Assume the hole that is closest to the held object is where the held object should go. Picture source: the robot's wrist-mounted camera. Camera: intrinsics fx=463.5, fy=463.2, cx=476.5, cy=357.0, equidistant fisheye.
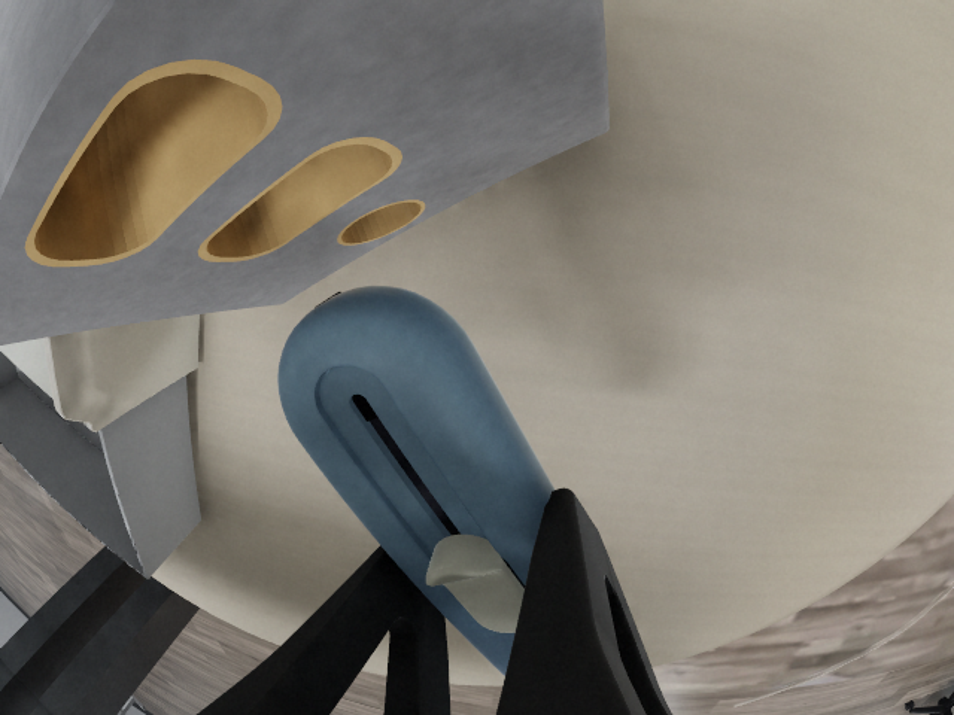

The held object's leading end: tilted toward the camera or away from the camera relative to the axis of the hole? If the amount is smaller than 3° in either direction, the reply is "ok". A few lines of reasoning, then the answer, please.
If it were straight, the held object would be seen about 79° from end-on
It's seen about 91° from end-on
Its back end leans 91 - 79 = 12° away from the camera, so its leading end points toward the camera
Answer: toward

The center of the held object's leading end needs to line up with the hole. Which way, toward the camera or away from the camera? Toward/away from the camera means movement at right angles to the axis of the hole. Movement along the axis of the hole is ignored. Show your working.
Leading end at [322, 301], hole at [295, 207]
Gap along the axis ≈ 19.3 mm
Pushed straight in, it lands at [279, 184]
Its miss has a component of 26.6 px toward the camera
Scale that way ≈ 2.59 px/mm
Offset = 26.6 / 2.59 = 10.3 mm
Answer: away

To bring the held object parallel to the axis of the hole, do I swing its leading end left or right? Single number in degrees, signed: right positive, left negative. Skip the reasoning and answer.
9

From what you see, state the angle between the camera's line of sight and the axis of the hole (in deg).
67°

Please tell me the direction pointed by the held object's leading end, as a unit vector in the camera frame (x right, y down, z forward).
[-0.47, -0.83, -0.28]

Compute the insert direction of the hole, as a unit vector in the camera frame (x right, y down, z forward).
[-0.40, -0.92, -0.04]

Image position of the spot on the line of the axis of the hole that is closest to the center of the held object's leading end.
[335, 310]
